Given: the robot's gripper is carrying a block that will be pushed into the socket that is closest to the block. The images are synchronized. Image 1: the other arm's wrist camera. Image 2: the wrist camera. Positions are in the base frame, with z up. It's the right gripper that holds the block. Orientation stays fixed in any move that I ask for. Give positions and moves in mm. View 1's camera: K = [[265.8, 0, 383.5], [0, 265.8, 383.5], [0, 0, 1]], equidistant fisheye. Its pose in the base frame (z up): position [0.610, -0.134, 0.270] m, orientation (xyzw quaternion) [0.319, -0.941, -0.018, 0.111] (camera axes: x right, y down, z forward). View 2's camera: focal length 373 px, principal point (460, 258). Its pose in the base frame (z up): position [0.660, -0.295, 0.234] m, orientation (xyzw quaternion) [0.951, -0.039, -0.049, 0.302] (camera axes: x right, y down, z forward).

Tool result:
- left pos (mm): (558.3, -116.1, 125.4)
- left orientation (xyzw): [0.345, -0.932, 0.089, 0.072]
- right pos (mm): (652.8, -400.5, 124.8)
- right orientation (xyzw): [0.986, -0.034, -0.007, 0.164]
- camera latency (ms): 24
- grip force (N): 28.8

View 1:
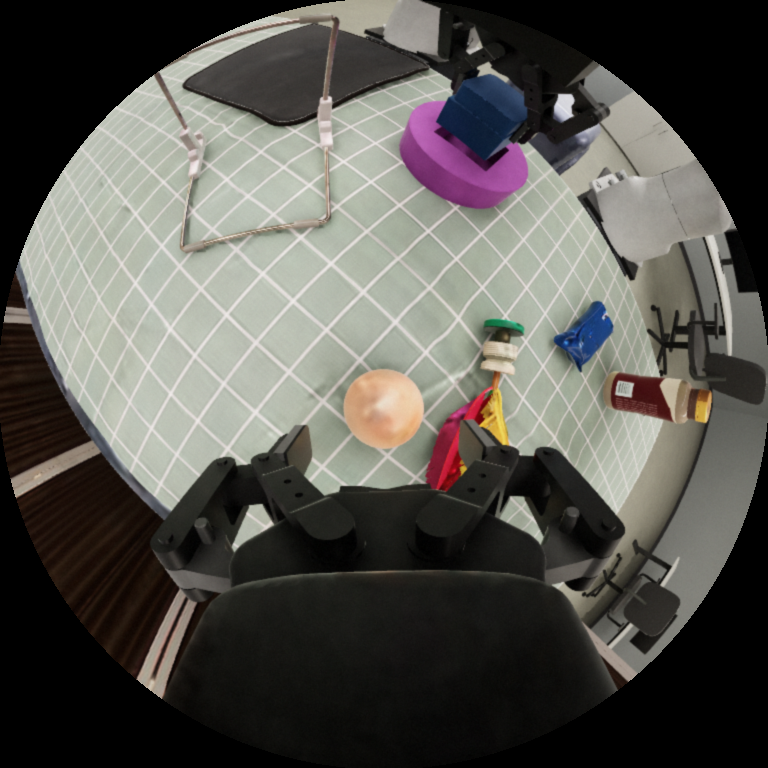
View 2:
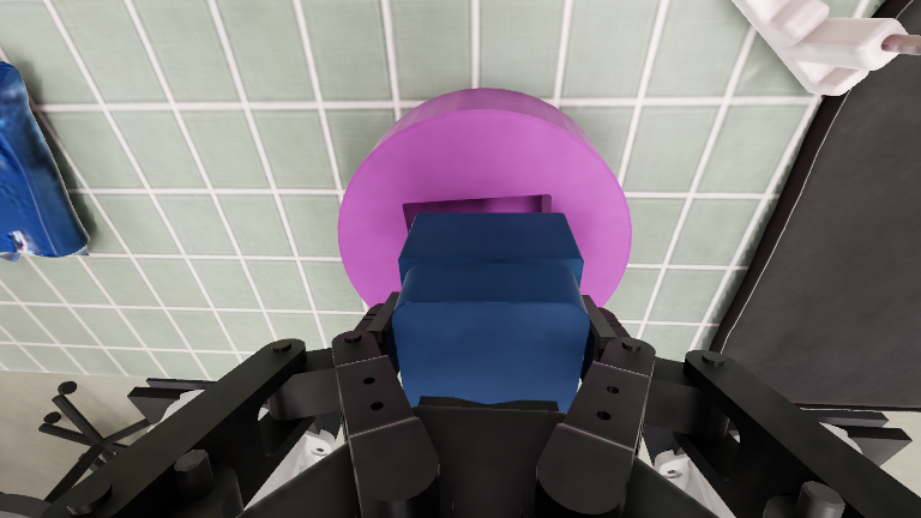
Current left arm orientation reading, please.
[0.345, -0.932, 0.089, 0.072]

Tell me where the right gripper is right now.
(652.8, -400.5, 124.8)

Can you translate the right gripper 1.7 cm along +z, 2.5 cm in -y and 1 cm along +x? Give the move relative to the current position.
(10.0, -25.0, 17.0)
